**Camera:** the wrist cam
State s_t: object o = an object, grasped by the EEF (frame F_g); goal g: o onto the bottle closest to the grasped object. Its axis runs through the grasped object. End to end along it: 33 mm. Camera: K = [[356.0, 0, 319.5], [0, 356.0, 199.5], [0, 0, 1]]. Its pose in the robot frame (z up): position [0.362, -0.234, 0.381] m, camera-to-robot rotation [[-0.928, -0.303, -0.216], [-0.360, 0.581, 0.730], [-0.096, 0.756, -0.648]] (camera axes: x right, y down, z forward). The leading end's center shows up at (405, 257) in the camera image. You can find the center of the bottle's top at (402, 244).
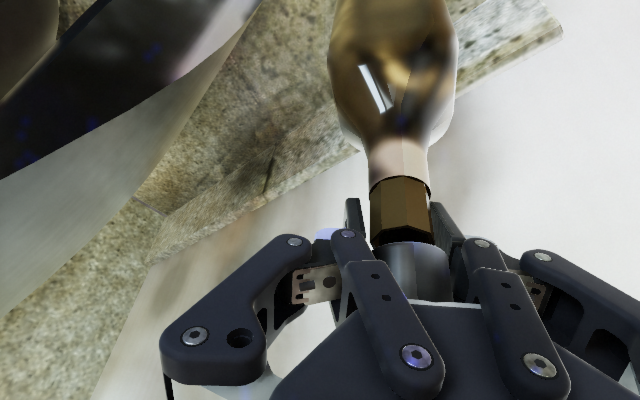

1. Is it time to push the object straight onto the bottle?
Not yet. Swing the object's tail end 9° toward the viewer, pivoting on its leading end. Then guide it straight on.
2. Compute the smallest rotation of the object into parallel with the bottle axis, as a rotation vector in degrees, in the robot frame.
[7, 5, 0]
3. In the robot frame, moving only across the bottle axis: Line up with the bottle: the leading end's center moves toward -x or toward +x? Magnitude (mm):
+x, 1.0 mm
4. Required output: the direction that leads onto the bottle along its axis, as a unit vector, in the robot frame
[0.00, 0.00, -1.00]
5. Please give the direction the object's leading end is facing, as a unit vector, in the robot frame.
[0.08, -0.13, -0.99]
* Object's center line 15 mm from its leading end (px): (407, 295)
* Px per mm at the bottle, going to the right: 2.6
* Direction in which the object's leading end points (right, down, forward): [0.07, -0.85, 0.53]
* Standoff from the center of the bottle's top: 5.5 mm
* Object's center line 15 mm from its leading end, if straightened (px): (408, 293)
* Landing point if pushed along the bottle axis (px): (404, 245)
